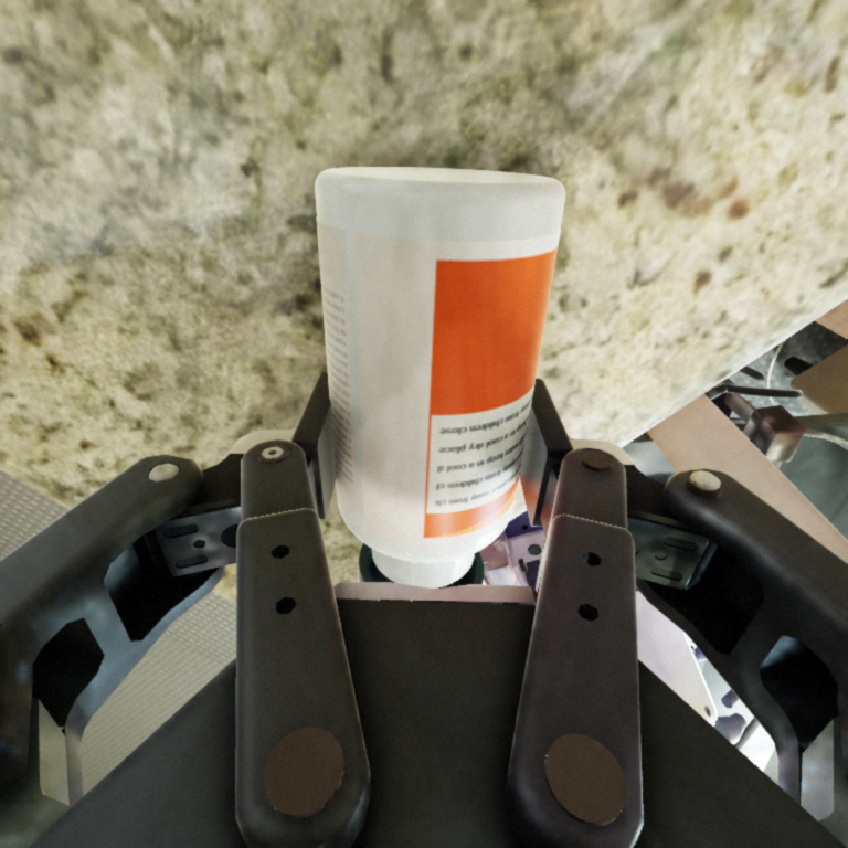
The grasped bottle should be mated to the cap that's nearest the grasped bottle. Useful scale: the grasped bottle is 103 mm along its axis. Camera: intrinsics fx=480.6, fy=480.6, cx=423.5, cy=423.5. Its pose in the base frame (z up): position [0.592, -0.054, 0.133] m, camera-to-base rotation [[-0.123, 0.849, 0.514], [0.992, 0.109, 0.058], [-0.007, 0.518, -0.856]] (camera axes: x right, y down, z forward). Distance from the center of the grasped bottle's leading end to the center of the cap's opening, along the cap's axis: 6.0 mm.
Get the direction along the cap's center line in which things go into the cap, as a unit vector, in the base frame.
[1.00, 0.00, 0.00]
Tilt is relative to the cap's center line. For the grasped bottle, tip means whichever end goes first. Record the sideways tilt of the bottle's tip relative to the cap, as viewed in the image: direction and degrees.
Right, 5°
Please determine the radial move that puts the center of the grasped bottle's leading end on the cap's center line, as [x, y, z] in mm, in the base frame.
[0.0, 0.5, -1.0]
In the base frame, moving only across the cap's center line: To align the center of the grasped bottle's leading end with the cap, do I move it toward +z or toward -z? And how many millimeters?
-z, 1.0 mm
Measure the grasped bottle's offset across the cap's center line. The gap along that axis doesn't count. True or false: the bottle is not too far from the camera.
True
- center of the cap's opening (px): x=422, y=559
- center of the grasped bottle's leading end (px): x=423, y=547
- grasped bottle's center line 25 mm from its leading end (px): x=426, y=483
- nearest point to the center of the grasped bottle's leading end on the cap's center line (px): x=424, y=545
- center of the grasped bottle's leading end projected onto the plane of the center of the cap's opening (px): x=420, y=561
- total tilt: 5 deg
